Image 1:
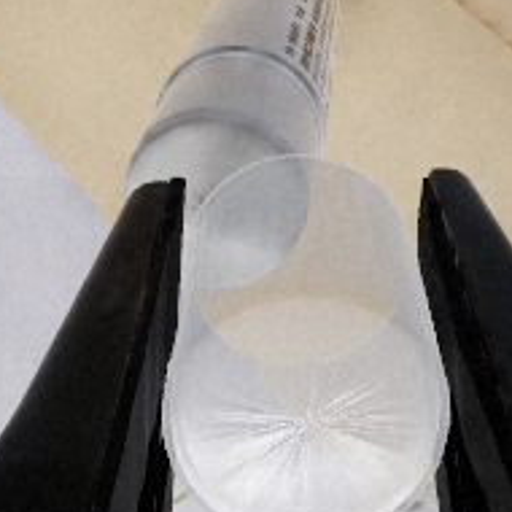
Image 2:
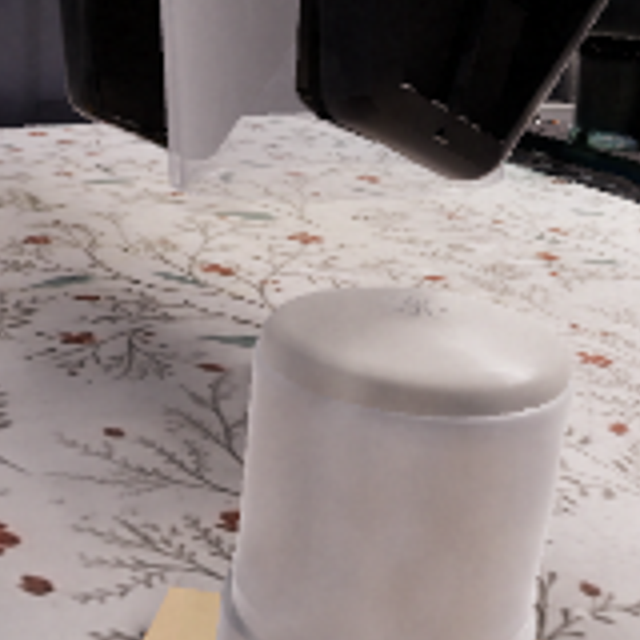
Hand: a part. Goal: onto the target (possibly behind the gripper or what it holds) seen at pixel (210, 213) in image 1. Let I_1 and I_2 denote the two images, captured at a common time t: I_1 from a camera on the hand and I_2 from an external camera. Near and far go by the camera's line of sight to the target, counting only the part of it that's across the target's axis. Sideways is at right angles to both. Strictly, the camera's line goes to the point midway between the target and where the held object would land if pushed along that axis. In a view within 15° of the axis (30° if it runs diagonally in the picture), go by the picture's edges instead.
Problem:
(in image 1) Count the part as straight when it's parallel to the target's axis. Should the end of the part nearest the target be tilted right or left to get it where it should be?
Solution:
right
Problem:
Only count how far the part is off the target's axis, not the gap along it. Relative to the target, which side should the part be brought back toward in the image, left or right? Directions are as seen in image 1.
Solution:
Left
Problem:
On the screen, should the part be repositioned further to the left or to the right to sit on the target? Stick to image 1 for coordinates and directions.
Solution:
It should be repositioned further to the left.
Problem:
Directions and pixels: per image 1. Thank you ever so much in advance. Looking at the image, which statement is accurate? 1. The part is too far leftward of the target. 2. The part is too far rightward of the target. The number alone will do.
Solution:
2
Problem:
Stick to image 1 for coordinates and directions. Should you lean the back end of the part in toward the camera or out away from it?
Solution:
away
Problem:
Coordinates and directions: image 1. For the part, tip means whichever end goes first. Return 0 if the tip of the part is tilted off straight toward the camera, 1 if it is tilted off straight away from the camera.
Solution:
1
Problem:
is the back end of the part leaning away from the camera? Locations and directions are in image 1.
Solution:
no
